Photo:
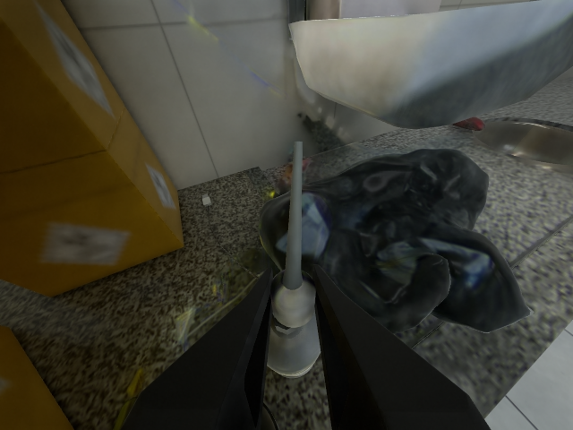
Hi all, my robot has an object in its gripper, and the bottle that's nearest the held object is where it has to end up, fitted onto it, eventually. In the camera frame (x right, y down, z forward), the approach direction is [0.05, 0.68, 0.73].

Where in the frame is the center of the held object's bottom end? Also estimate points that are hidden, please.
[293, 305]
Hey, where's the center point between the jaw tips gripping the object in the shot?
[292, 274]
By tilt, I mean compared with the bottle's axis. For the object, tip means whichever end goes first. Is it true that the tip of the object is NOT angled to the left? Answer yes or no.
no
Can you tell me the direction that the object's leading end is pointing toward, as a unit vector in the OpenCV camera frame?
[0.04, 0.83, 0.55]
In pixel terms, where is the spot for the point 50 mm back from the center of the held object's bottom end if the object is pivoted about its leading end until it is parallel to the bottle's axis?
[291, 265]
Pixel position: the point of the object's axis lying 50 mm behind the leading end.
[291, 243]
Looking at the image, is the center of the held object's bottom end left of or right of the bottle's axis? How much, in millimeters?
right, 5.1 mm
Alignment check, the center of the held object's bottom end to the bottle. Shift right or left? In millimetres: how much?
left, 5.1 mm
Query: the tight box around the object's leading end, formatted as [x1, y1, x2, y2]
[272, 287, 314, 327]
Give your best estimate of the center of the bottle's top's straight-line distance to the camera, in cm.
13.4 cm
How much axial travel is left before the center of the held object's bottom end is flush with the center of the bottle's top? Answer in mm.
11.5 mm
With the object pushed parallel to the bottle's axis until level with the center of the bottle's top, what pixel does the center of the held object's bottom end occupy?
[293, 311]
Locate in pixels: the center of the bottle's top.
[285, 312]
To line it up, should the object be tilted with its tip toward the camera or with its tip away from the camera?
Tilt it 13° with its tip away from the camera.
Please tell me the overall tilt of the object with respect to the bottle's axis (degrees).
13 degrees
